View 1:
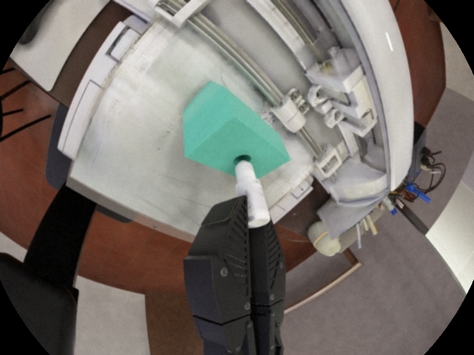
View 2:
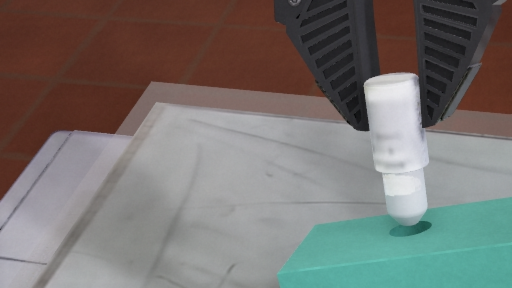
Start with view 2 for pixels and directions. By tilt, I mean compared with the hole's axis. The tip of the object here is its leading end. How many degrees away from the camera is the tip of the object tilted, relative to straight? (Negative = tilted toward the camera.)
3°
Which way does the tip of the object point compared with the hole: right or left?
Left
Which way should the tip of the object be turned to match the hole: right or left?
Right
